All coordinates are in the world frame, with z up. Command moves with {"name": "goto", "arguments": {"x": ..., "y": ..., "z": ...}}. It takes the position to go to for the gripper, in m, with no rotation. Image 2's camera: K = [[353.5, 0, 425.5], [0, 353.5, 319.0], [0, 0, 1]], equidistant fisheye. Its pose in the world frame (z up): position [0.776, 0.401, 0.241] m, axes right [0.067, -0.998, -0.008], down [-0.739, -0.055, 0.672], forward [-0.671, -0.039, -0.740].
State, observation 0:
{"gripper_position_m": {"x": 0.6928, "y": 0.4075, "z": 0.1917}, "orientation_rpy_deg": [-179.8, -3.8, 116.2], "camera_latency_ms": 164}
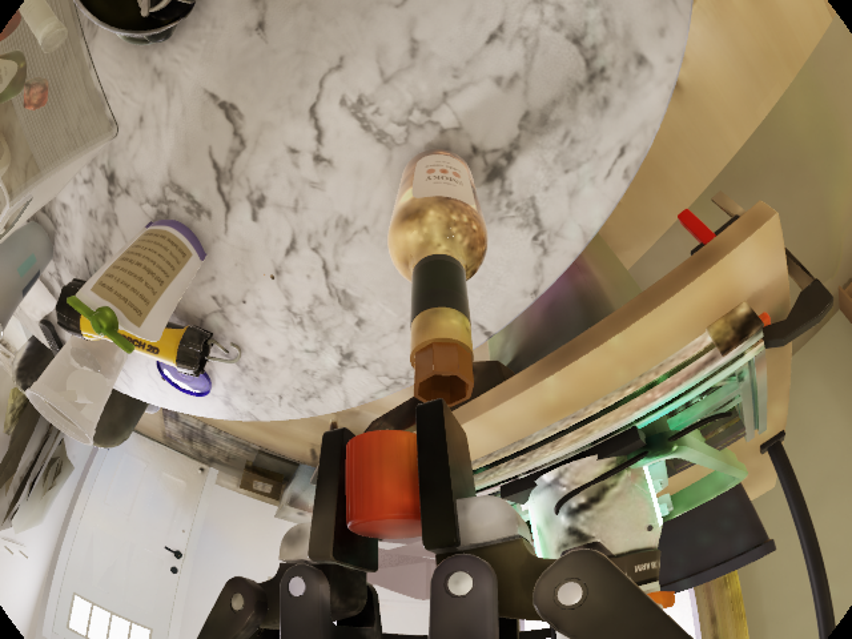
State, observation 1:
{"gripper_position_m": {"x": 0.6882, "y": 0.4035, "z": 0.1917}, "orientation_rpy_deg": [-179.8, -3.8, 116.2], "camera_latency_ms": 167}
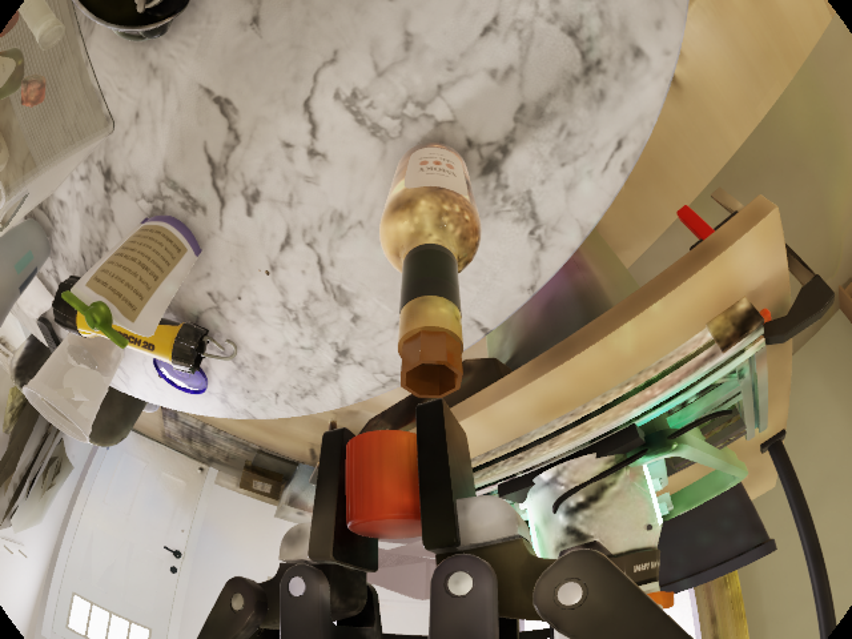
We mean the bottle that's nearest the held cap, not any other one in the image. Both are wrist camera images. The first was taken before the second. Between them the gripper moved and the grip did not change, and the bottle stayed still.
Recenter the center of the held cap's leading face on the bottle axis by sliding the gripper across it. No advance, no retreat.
{"name": "goto", "arguments": {"x": 0.6914, "y": 0.3932, "z": 0.1917}}
